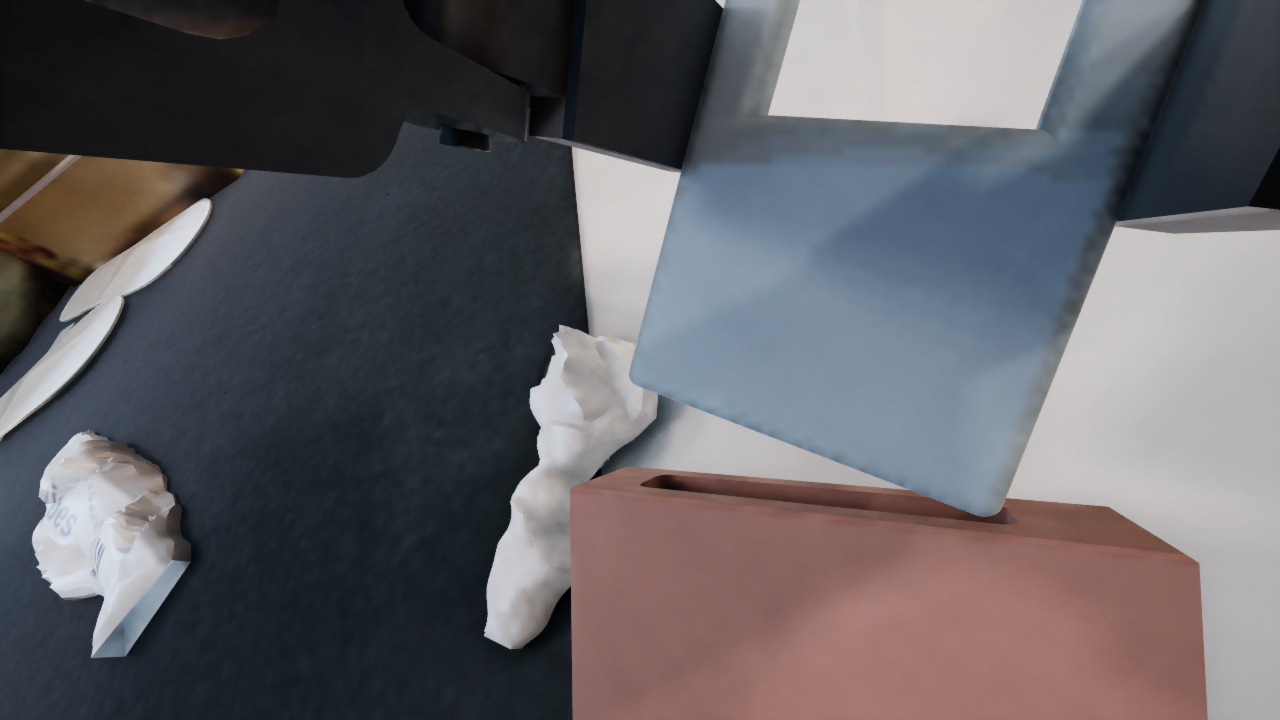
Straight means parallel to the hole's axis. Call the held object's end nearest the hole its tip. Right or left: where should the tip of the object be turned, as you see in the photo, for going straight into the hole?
right
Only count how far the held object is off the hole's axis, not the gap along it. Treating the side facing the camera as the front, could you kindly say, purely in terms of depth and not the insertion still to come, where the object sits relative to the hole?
In front of it
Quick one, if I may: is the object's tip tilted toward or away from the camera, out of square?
Away
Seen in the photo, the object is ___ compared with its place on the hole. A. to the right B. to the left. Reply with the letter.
B
